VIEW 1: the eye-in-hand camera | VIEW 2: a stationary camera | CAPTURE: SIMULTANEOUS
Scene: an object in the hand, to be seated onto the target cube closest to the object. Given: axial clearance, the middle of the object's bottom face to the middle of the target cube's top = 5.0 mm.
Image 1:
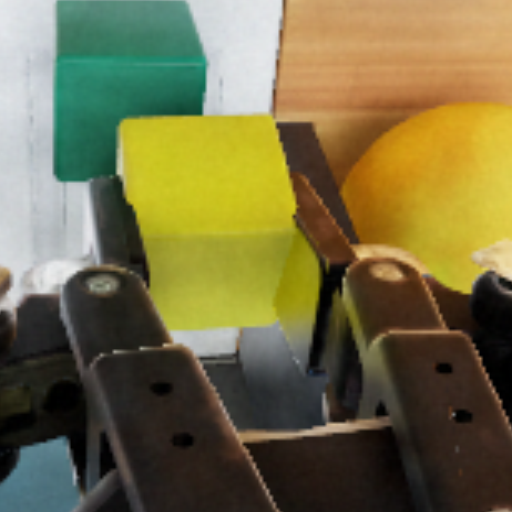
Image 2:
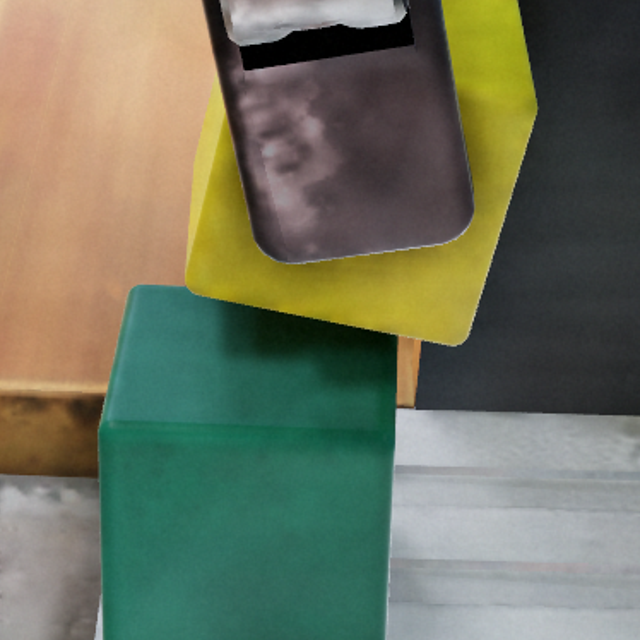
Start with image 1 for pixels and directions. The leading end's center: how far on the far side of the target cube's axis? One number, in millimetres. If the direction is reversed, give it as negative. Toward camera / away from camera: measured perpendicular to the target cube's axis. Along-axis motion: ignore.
8.7
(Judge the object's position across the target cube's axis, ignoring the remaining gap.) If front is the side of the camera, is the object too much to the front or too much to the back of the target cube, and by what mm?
Too much to the back, 8.7 mm.
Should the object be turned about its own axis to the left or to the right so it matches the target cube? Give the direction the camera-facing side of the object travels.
right
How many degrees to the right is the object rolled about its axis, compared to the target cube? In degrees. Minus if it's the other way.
-2
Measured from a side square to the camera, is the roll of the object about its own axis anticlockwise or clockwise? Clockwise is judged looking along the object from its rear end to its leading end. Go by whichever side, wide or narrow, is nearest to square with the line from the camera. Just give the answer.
clockwise
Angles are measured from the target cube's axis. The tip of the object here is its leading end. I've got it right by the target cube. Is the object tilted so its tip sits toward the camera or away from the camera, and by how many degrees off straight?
Tip toward the camera, 10°
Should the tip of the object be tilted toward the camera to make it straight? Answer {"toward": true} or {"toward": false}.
{"toward": false}
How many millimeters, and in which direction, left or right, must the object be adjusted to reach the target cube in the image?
10.4 mm, left
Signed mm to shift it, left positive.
10.4 mm
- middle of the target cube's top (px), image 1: (129,126)
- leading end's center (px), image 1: (190,167)
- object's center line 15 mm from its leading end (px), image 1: (200,225)
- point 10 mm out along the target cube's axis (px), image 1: (133,155)
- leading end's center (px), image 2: (323,257)
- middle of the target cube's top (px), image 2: (256,352)
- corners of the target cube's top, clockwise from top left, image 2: (130,273), (399,289), (395,440), (99,422)
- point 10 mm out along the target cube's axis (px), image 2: (259,268)
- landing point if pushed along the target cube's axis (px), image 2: (321,297)
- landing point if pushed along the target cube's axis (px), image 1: (187,152)
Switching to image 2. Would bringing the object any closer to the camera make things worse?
No
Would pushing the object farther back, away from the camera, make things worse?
Yes
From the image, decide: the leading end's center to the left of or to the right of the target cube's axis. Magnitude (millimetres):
6.5 mm right
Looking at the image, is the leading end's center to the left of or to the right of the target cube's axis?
right
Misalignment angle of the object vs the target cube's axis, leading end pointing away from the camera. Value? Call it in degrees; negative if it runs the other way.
-1
